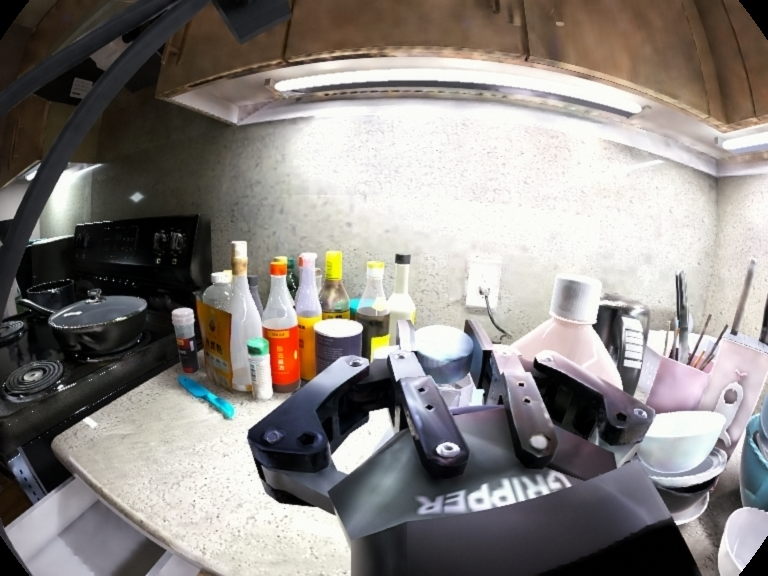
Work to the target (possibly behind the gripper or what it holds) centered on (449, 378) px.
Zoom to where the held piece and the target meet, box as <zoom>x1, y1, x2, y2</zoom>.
<zoom>380, 300, 490, 410</zoom>
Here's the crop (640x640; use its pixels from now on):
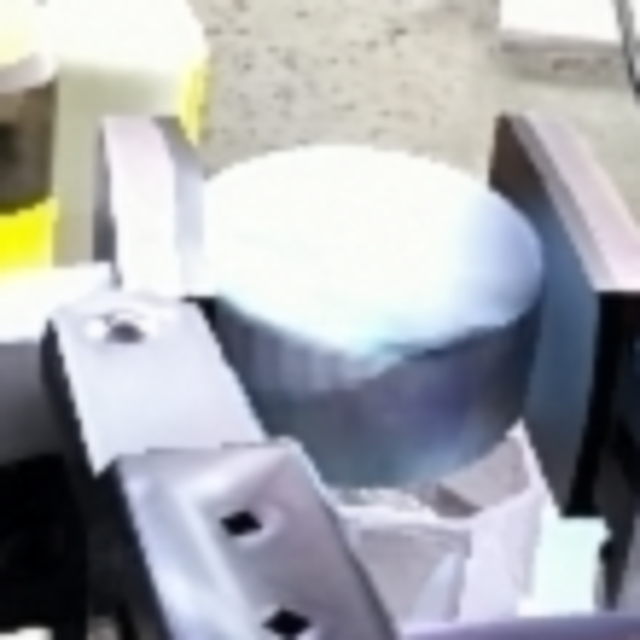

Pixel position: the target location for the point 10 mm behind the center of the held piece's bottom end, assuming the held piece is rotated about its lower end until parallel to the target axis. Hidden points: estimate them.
(357, 269)

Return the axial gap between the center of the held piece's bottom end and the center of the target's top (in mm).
7.4

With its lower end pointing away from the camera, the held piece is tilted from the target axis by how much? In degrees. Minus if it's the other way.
12

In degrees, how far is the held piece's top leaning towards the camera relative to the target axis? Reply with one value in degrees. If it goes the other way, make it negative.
12

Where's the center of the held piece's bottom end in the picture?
(344, 373)

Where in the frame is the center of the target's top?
(404, 454)

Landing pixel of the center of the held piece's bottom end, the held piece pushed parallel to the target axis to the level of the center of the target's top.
(334, 446)

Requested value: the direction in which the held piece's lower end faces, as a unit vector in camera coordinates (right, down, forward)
[-0.02, 0.92, 0.40]
